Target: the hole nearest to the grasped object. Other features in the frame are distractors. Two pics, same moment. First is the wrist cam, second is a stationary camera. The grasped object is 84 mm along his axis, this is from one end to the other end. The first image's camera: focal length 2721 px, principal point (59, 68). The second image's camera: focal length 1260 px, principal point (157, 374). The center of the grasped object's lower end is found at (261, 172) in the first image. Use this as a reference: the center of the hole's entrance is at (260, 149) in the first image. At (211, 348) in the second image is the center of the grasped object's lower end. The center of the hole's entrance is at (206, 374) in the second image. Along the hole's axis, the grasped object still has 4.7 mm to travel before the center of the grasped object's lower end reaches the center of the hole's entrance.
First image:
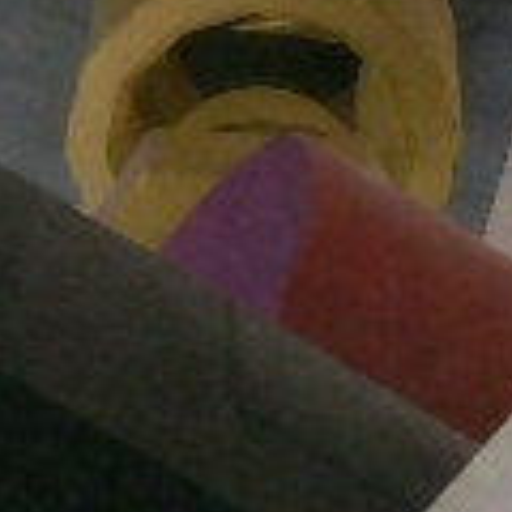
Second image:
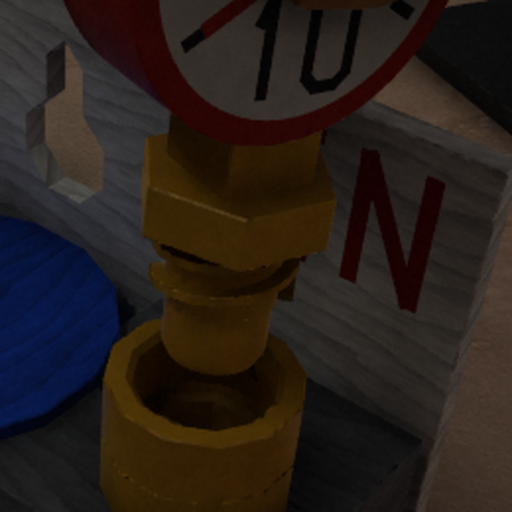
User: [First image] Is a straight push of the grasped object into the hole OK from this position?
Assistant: Not yet. Swing the grasped object's rear end 5° further from the camera, pivoting on its leading end. Then slide it straight in.
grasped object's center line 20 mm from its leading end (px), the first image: (252, 289)
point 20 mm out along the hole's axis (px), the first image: (250, 284)
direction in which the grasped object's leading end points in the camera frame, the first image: [0.10, -0.36, 0.93]
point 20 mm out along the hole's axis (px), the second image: (217, 263)
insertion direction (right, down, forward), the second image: [-0.05, 0.75, 0.66]
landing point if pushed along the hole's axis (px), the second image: (208, 373)
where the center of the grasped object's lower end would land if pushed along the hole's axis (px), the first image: (263, 143)

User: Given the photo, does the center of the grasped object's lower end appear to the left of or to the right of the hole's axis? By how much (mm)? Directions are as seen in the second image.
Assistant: 0 mm
